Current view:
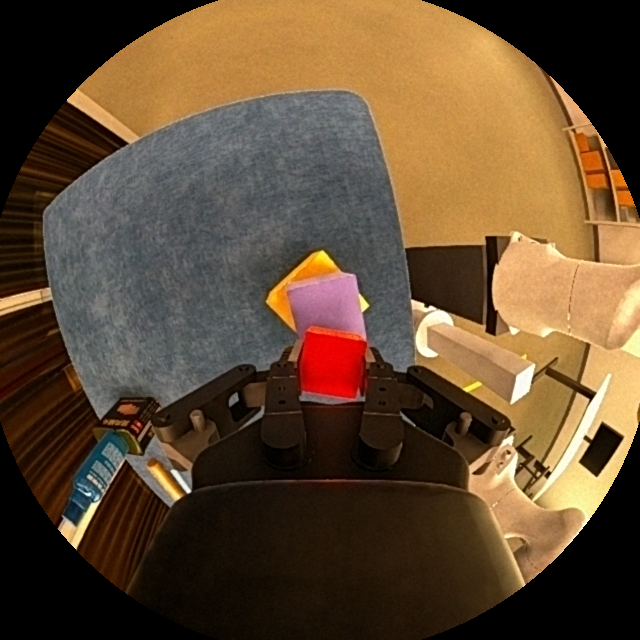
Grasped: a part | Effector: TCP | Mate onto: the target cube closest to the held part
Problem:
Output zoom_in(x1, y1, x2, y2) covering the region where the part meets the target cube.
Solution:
zoom_in(200, 180, 460, 440)
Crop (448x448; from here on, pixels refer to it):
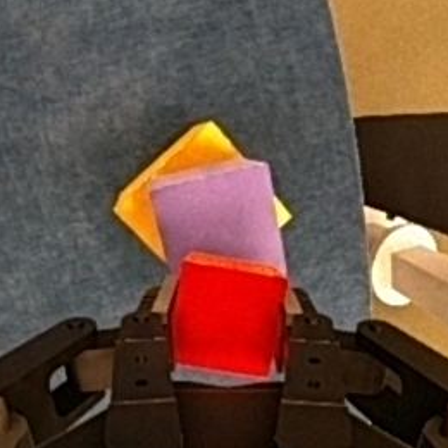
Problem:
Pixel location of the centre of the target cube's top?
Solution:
(222, 234)
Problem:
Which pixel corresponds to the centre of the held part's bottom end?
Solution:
(226, 300)
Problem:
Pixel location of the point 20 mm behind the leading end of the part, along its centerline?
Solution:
(226, 312)
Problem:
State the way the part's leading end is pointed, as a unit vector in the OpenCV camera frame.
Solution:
[0.05, -0.05, 1.00]
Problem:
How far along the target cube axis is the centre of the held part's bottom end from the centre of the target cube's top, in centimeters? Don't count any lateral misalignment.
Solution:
0.99 cm
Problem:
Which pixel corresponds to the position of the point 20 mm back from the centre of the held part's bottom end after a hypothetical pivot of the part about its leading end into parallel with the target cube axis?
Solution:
(237, 322)
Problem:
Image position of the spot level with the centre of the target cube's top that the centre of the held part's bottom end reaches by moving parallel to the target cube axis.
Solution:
(221, 292)
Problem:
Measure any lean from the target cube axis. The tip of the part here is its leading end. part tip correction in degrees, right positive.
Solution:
-11
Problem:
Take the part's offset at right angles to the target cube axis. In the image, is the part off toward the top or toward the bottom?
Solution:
Bottom
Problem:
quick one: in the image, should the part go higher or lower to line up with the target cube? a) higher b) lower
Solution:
a
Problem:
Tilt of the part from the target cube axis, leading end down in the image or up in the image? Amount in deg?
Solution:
down, 11°
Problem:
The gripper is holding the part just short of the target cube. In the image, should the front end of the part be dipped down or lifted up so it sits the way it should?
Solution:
up
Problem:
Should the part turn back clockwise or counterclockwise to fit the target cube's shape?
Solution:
counterclockwise
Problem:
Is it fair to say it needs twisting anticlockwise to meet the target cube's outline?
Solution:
Yes
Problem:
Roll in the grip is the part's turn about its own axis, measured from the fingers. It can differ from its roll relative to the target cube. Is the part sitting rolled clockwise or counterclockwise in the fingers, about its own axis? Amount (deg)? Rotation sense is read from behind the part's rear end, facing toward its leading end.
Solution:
clockwise, 9°
